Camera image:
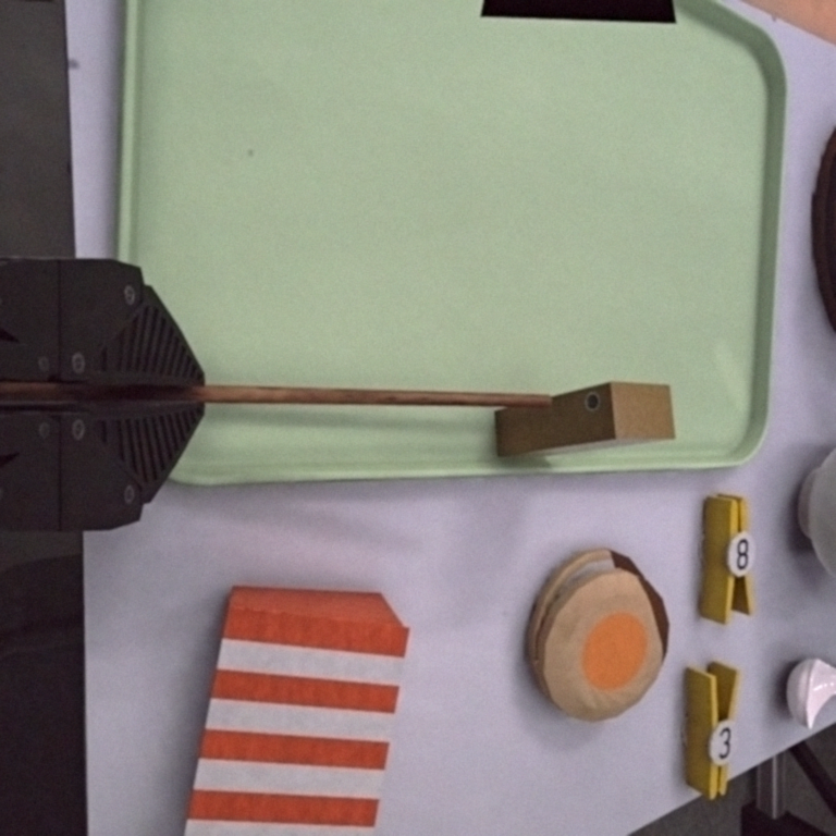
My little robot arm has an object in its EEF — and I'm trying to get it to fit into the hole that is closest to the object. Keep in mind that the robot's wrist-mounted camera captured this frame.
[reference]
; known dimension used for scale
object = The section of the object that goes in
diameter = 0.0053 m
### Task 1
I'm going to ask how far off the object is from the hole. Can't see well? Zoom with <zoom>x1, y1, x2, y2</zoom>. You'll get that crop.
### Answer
<zoom>500, 320, 650, 470</zoom>
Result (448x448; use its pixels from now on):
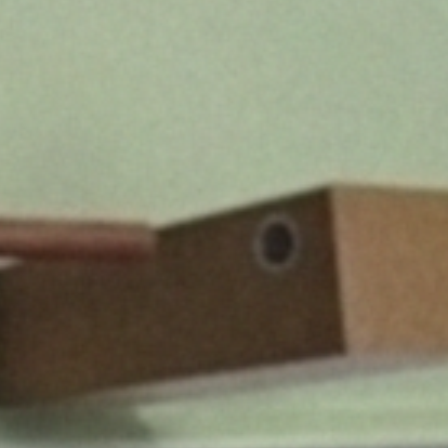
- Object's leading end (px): (148, 241)
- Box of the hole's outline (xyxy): [259, 219, 294, 266]
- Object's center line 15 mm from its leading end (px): (44, 239)
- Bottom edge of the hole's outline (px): (275, 266)
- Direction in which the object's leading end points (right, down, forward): [0.95, 0.01, 0.30]
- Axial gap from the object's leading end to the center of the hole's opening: 14.7 mm
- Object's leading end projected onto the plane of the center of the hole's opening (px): (231, 244)
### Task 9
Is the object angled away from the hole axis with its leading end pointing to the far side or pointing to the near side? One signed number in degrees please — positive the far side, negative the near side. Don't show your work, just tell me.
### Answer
-12.9
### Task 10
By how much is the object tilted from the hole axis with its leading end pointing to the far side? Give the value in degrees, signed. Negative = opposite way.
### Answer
-12.9
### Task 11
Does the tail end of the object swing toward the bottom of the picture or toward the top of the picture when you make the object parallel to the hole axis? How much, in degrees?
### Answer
Up, 1.0 degrees
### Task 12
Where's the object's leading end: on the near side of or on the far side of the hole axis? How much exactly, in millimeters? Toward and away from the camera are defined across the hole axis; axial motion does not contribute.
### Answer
Far side, 8.2 mm
